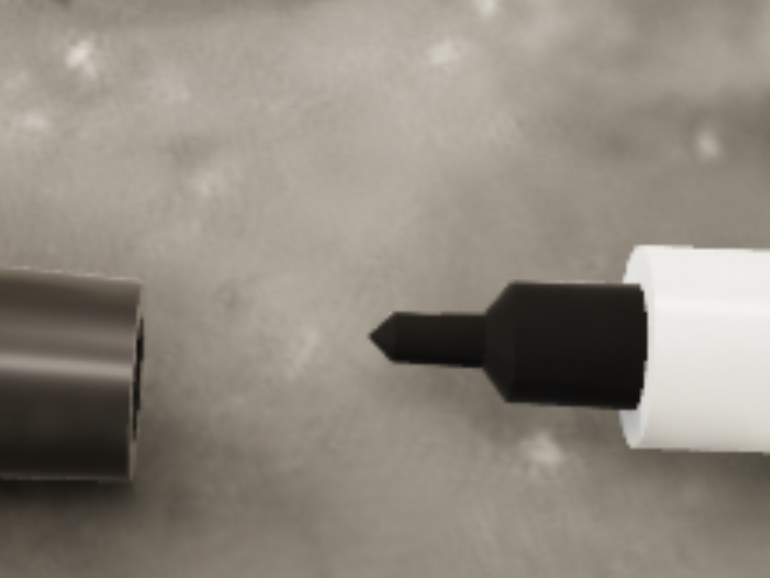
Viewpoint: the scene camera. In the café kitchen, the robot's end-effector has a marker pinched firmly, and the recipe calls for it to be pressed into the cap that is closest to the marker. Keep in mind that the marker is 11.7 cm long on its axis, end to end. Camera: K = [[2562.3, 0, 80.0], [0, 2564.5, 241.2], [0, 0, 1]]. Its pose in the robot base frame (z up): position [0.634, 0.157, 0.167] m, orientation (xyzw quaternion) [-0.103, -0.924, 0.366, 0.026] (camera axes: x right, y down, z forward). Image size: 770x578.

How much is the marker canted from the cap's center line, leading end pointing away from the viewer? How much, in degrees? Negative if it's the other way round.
-3

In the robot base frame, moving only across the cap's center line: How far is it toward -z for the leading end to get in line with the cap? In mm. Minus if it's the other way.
5.5

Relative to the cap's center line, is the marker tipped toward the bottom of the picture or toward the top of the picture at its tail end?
up

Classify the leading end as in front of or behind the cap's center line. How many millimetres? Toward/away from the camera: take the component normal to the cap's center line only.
Hard to tell from this view: probably between 6.0 mm in front and 14.0 mm behind. A closer look or another angle would help.

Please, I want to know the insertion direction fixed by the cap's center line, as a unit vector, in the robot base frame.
[0.95, -0.31, 0.01]

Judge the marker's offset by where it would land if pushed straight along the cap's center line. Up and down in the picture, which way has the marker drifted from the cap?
Up

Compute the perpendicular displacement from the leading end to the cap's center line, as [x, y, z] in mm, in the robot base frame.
[0.5, 1.4, -5.5]
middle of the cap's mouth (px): x=137, y=380
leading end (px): x=366, y=336
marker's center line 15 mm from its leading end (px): x=558, y=343
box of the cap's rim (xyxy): [131, 314, 142, 447]
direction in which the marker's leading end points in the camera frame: [-1.00, -0.04, 0.03]
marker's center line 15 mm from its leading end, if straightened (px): x=559, y=348
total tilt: 3°
